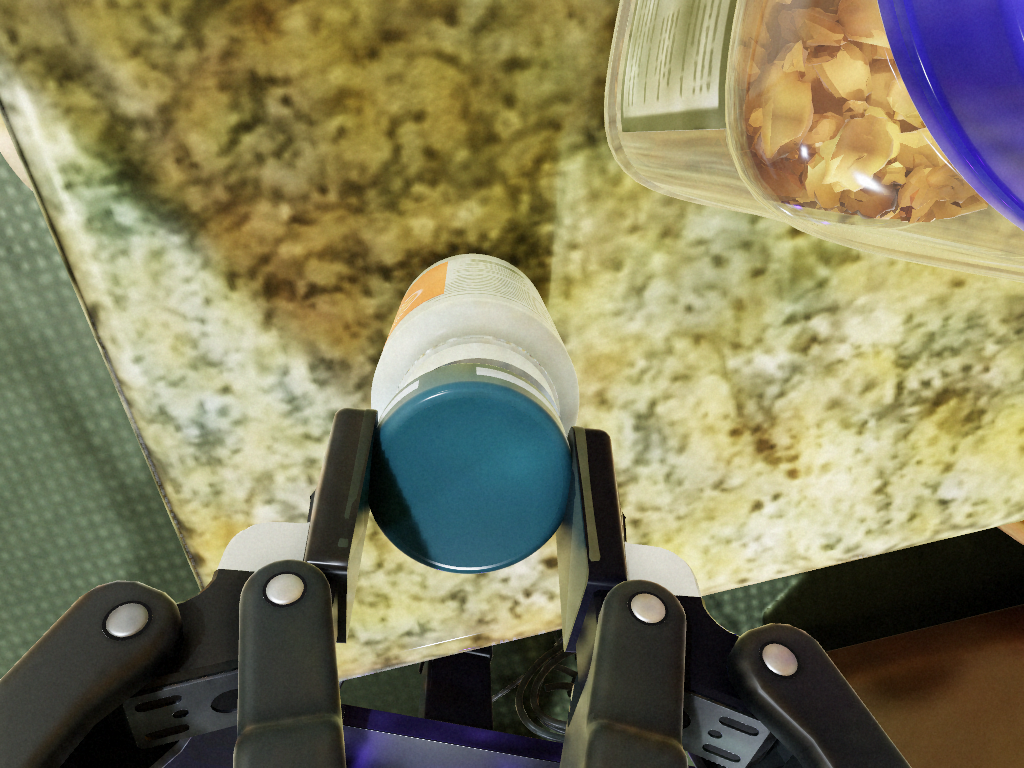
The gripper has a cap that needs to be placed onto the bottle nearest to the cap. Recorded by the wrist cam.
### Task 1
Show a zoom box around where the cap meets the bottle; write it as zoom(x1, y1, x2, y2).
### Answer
zoom(320, 290, 690, 660)
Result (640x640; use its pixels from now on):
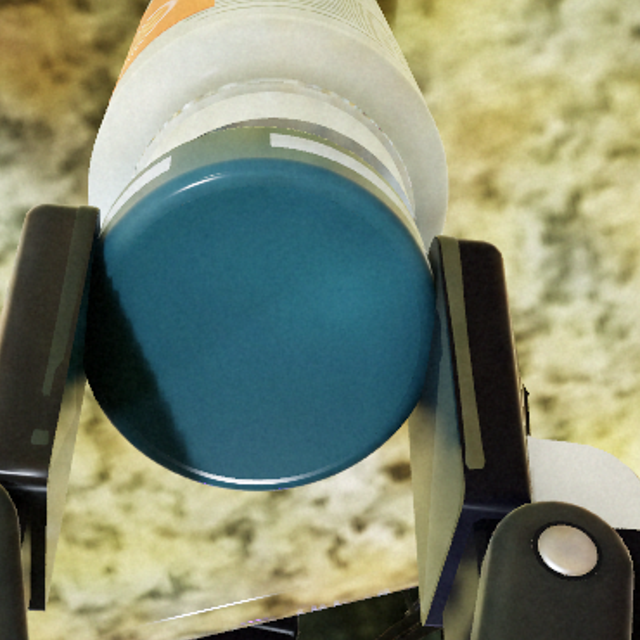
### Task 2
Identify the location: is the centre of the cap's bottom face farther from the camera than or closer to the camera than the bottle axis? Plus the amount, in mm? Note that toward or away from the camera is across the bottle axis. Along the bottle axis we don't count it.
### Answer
0.5 mm closer
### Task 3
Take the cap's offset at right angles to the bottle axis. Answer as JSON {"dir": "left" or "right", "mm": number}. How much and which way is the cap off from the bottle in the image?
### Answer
{"dir": "left", "mm": 1.7}
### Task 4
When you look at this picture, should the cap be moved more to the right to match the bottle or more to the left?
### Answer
right
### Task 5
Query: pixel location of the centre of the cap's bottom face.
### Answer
(259, 285)
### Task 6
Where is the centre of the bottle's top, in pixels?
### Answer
(272, 260)
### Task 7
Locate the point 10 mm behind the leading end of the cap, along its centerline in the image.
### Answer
(260, 322)
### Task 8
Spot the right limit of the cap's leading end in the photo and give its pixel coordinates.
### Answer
(426, 279)
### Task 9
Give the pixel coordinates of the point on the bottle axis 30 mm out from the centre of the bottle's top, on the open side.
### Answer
(278, 373)
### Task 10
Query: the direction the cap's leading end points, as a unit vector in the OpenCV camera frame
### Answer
[-0.06, -0.31, 0.95]
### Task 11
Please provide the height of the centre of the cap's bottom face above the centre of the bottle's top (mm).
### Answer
8.7
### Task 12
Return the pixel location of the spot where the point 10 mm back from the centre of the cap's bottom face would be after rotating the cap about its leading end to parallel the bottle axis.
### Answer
(260, 322)
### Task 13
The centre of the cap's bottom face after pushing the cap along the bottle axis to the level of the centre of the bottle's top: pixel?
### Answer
(258, 257)
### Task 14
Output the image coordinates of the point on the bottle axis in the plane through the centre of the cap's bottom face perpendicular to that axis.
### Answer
(274, 289)
